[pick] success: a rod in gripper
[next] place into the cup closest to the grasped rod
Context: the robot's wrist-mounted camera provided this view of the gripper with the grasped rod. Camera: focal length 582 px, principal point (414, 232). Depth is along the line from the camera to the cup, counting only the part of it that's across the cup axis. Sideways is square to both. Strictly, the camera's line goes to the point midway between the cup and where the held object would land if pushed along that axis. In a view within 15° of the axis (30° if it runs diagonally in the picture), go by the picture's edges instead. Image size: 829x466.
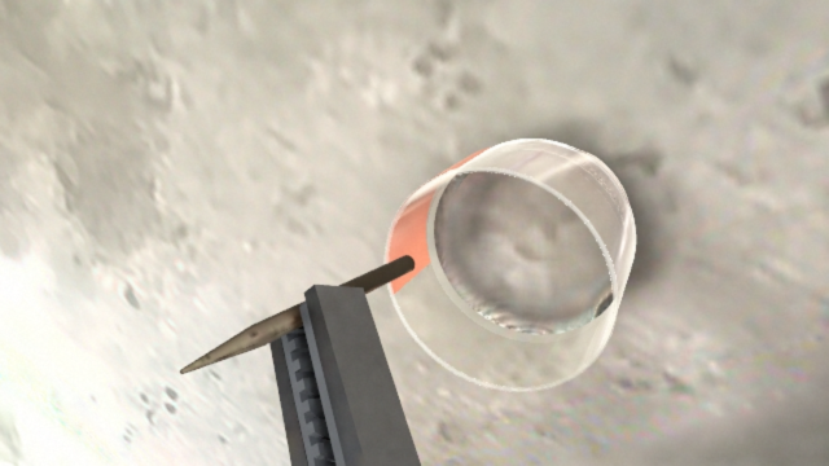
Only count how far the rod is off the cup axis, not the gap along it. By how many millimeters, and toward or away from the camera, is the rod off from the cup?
11.6 mm away from the camera.
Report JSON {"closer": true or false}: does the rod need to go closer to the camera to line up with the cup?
{"closer": true}
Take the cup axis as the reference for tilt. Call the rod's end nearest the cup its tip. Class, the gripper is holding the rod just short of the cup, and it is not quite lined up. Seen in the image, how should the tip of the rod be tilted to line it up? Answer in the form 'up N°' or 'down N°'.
up 8°
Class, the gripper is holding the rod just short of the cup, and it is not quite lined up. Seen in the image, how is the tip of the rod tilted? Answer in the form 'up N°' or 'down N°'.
down 8°
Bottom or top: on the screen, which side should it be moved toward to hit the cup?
bottom
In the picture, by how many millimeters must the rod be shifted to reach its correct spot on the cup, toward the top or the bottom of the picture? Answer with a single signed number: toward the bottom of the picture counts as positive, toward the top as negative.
+18.2 mm
